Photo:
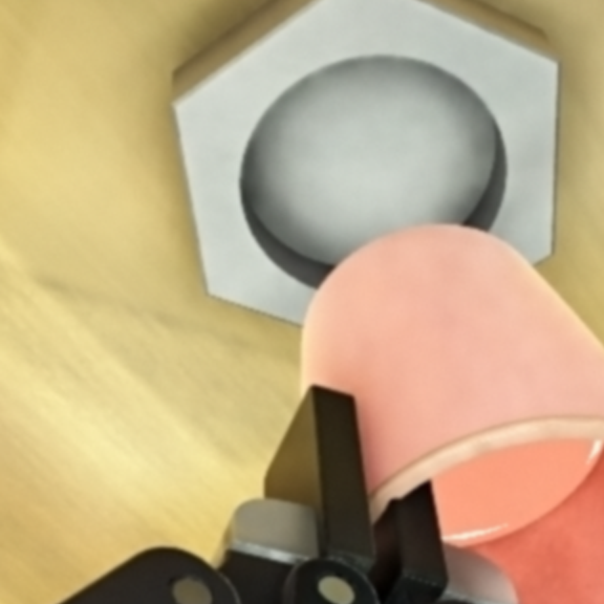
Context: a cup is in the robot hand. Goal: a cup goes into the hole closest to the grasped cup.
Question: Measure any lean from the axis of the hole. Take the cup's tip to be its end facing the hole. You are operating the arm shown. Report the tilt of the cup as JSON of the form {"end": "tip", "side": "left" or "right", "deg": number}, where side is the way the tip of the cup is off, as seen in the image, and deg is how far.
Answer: {"end": "tip", "side": "left", "deg": 5}
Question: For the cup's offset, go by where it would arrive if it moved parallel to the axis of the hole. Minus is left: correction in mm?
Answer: -2.4 mm
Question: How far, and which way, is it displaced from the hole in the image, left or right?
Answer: 2.4 mm right
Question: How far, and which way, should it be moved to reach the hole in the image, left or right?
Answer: 2.4 mm left
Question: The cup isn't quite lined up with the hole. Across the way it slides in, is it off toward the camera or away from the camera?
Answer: away
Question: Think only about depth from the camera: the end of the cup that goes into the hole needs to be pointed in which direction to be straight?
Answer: Away from the camera
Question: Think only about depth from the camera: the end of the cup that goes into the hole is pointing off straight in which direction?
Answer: Toward the camera
